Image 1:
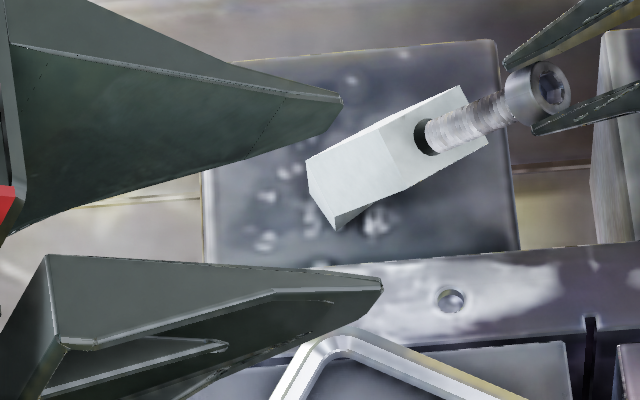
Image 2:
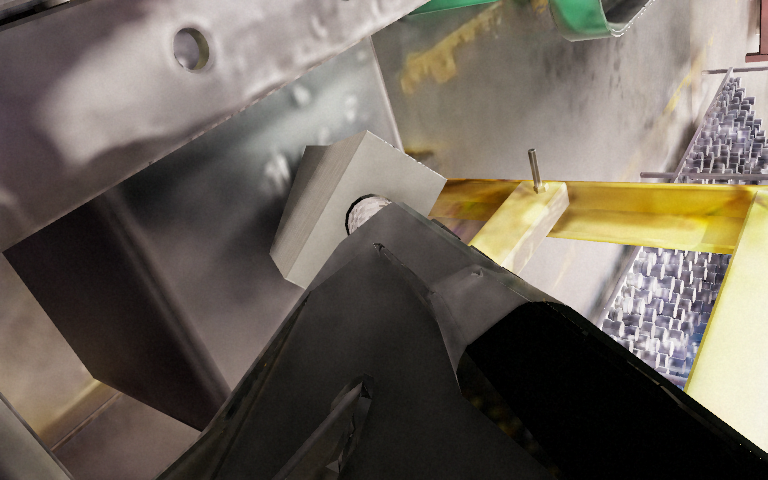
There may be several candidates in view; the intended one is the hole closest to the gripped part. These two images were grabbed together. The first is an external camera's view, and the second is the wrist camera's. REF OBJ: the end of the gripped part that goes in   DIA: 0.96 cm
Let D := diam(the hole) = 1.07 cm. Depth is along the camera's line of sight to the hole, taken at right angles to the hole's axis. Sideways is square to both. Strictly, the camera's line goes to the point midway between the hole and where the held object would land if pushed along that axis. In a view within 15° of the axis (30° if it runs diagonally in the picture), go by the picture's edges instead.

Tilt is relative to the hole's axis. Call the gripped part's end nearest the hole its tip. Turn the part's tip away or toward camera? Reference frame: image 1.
away
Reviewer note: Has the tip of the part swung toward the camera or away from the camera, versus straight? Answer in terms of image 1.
The tip has swung 14° toward the camera.
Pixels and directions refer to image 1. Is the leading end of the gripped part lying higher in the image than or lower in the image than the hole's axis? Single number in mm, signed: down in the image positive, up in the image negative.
0.5
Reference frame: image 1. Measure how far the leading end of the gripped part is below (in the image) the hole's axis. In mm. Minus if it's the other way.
0.5
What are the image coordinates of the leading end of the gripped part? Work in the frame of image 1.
(435, 137)
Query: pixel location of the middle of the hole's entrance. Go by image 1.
(430, 137)
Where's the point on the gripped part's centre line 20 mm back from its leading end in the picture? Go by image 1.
(484, 116)
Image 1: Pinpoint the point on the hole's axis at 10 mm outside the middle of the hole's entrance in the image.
(448, 129)
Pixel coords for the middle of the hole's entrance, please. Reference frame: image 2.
(373, 222)
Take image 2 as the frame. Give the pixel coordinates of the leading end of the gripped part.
(374, 221)
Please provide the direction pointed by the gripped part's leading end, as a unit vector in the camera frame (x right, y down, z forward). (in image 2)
[-0.12, -0.29, 0.95]
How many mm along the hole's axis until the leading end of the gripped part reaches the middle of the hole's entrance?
2.4 mm
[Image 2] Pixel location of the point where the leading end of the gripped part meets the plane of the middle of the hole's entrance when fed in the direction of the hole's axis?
(371, 220)
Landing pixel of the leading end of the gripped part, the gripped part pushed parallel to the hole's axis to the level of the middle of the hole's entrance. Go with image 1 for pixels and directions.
(430, 138)
